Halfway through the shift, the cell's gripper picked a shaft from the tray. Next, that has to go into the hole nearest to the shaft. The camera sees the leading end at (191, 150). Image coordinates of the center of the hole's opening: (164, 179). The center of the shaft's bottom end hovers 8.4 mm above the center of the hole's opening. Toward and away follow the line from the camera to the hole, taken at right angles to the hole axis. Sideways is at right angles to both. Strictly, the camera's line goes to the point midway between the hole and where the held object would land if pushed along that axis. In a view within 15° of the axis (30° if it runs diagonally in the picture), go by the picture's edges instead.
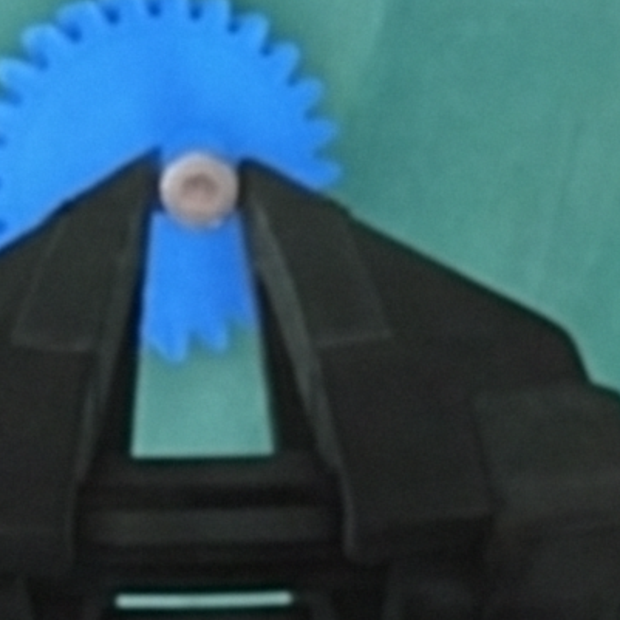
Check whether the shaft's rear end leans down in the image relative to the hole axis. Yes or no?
Yes
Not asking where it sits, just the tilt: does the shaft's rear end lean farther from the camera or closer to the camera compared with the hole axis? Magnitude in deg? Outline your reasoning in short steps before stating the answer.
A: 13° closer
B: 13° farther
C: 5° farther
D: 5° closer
Leading end at (191, 150)
50 mm back along its center line: (200, 191)
If it were straight, that would be at (283, 182)
The difference has a component of 69.4 px closer to the camera
At about 6.2 px/mm, that's 69.4 / 6.2 = 11.2 mm
Its rear end leans asin(11.2 / 50) = 13° that way, so its leading end points farther from the camera
So: A
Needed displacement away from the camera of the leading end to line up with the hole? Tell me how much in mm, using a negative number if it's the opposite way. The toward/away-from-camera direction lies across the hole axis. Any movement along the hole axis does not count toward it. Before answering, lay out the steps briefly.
Leading end at (191, 150), hole at (164, 179)
Gap along the axis ≈ 8.4 mm
Pushed straight in, it lands at (180, 146)
Its miss has a component of 2.2 px farther from the camera
Scale that way ≈ 4.58 px/mm
Offset = 2.2 / 4.58 = 0.5 mm
So: -0.5
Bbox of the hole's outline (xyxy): [132, 147, 195, 211]
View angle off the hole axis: 16°
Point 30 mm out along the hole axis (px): (206, 200)
